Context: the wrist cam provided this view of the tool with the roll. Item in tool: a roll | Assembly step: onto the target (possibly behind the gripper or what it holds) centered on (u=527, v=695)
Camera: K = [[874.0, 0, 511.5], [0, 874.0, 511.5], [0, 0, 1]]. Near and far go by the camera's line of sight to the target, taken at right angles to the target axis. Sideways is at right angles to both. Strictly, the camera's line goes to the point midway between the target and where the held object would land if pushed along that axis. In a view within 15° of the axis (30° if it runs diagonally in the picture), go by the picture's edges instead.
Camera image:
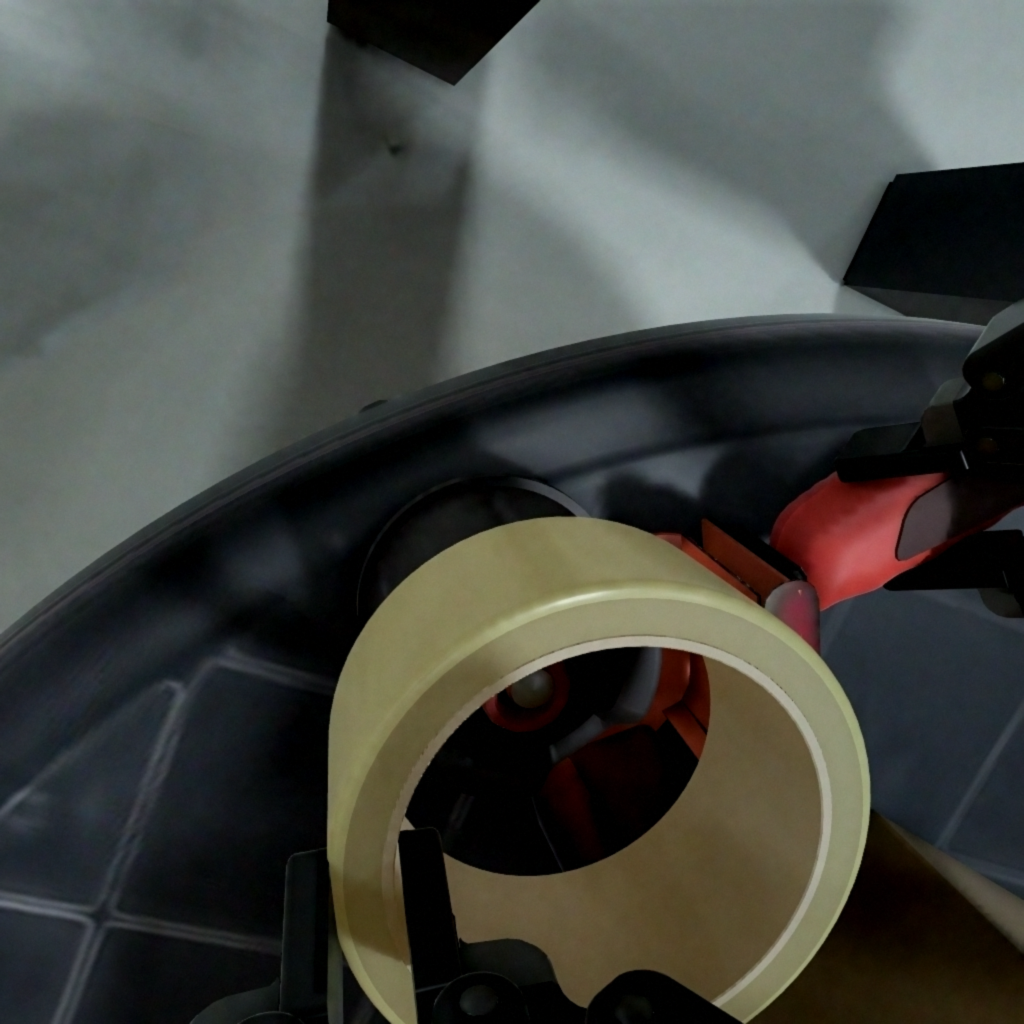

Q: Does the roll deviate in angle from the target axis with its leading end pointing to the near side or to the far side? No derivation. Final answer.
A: Far side

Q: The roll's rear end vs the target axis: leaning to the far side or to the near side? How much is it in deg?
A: 4.7° to the near side

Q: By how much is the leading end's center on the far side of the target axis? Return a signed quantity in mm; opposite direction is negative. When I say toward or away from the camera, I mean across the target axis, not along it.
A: -4.5

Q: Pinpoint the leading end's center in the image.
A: (551, 725)

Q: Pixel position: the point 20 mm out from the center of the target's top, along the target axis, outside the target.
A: (547, 738)

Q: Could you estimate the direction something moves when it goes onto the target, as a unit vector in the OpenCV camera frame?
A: [-0.22, -0.30, 0.93]

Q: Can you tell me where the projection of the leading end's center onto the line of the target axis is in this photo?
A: (550, 744)

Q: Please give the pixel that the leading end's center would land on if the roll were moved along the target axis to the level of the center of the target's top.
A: (527, 677)

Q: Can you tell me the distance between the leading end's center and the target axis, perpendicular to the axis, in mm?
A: 4.9

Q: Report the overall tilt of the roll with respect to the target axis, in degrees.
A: 4.8
